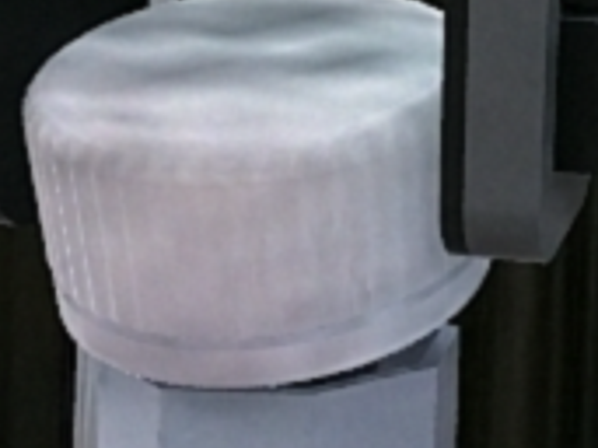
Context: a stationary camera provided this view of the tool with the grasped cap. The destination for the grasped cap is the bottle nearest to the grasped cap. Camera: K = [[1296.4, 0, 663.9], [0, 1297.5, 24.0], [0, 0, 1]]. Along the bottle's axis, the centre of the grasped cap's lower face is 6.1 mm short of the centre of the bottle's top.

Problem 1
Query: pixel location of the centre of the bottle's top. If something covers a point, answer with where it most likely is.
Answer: (289, 339)

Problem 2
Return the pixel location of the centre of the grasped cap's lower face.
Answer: (284, 259)

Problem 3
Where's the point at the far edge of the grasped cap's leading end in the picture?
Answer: (281, 165)

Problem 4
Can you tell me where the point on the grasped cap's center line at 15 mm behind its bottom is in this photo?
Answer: (265, 79)

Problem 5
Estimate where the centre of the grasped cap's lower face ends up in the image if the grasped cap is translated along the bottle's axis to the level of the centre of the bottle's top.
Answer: (282, 339)

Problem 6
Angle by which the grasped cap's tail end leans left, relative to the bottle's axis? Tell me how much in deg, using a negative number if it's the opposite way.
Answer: 6.3

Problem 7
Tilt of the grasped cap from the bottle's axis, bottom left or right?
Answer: Right

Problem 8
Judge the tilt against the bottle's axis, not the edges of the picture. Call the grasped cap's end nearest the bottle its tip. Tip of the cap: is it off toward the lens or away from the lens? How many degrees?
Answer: Away from the lens, 18.2°
